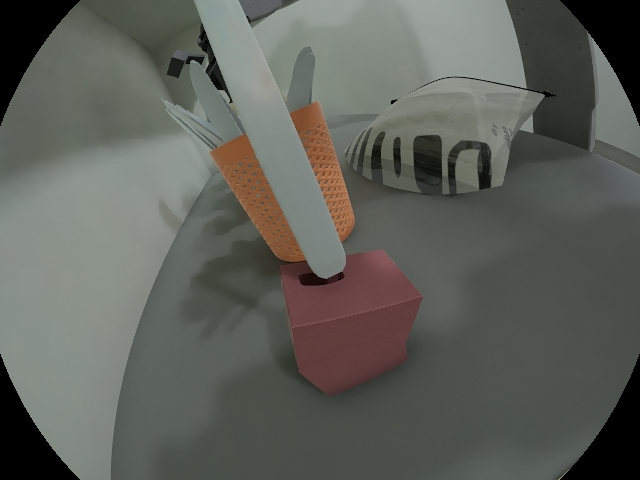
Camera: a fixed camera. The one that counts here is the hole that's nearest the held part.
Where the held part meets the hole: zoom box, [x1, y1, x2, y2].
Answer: [230, 160, 400, 330]
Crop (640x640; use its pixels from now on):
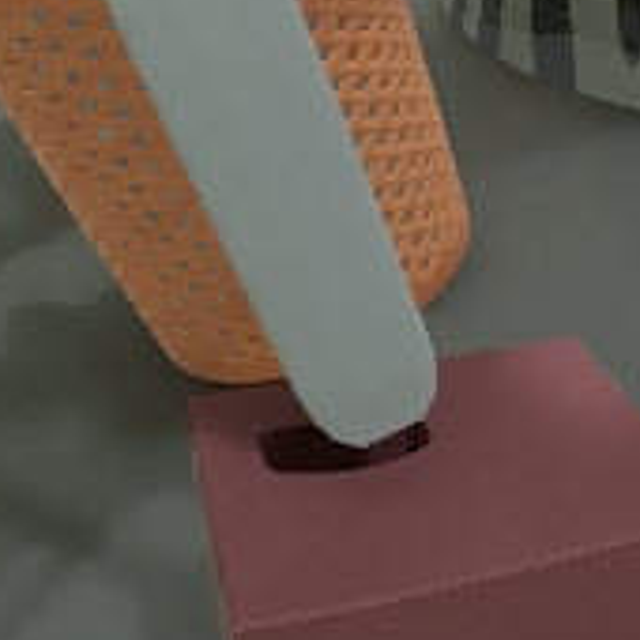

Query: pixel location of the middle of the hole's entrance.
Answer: [347, 443]

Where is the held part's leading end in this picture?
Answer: [388, 425]

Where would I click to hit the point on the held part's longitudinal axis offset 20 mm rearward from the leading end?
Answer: [305, 235]

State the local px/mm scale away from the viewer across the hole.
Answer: 6.7

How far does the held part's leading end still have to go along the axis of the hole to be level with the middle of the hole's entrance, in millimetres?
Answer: 6.2 mm

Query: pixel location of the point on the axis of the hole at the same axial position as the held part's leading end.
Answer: [347, 390]

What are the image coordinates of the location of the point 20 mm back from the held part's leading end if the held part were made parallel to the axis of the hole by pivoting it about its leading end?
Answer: [393, 208]

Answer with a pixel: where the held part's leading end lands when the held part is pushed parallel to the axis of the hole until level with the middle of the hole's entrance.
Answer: [386, 479]

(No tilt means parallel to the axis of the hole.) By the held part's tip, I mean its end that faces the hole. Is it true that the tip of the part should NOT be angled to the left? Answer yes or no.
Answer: no

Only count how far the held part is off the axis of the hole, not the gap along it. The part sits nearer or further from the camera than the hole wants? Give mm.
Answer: Nearer, 5.0 mm.

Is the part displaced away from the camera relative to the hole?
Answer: No

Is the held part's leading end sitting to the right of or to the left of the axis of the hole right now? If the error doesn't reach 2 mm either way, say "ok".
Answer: Right

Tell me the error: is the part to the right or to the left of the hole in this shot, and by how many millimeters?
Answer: To the right, 3.7 millimeters

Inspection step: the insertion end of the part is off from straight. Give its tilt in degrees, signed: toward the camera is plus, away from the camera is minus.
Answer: -7°
